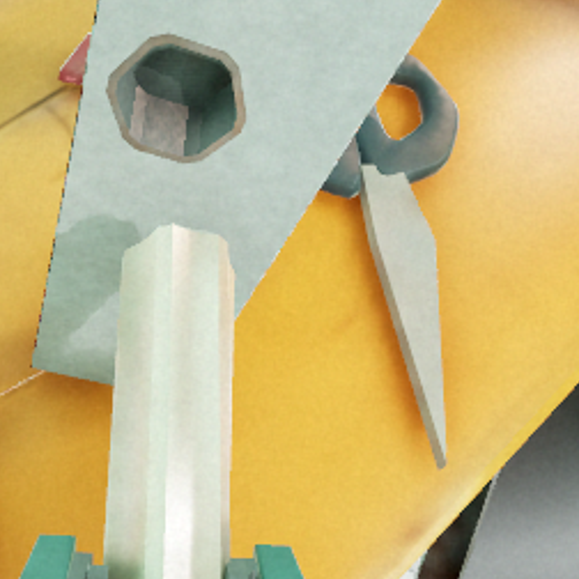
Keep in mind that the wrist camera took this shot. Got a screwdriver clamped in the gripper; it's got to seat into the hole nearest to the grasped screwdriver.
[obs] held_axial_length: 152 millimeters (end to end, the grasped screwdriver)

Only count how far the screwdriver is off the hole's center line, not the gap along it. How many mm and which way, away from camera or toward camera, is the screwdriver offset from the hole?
7.7 mm away from the camera.
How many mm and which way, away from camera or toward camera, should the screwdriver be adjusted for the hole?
7.7 mm toward the camera.
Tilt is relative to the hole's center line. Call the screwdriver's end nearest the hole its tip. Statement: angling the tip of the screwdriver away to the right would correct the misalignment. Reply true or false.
true
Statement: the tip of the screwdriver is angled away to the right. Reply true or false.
false
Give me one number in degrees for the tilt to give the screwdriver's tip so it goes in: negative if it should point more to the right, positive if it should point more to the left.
-3°
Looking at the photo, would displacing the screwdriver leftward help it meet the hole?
Yes
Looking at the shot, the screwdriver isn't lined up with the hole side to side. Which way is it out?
Right
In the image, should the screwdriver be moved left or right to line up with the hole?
Left
